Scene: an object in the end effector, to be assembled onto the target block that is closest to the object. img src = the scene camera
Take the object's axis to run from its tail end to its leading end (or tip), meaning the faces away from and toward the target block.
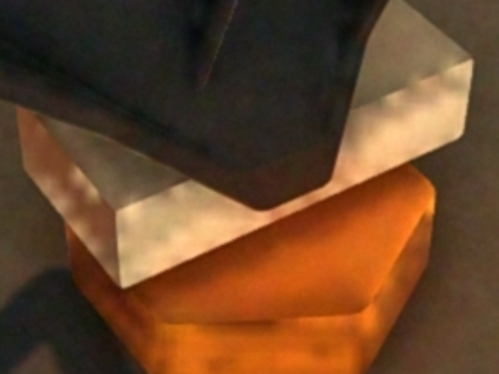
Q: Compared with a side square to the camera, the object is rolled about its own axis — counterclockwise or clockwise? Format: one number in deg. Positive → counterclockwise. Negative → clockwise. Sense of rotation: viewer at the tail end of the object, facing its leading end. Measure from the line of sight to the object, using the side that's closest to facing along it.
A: 33
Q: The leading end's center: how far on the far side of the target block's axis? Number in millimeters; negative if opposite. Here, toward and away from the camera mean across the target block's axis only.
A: 6
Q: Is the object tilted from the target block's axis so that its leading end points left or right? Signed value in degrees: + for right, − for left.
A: -1
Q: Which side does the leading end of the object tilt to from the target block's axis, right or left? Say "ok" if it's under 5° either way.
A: ok
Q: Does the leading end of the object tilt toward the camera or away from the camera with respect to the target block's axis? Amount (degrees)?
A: 0°
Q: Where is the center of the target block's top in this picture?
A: [250, 197]
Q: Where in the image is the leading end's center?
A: [244, 154]
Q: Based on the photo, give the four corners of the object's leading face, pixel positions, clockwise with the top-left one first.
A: [20, 170], [349, 37], [465, 138], [120, 294]
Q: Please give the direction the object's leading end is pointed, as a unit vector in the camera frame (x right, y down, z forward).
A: [0.02, 0.70, 0.71]
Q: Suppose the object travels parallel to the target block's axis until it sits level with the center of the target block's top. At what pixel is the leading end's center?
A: [245, 169]
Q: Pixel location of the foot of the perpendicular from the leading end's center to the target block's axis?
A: [250, 181]
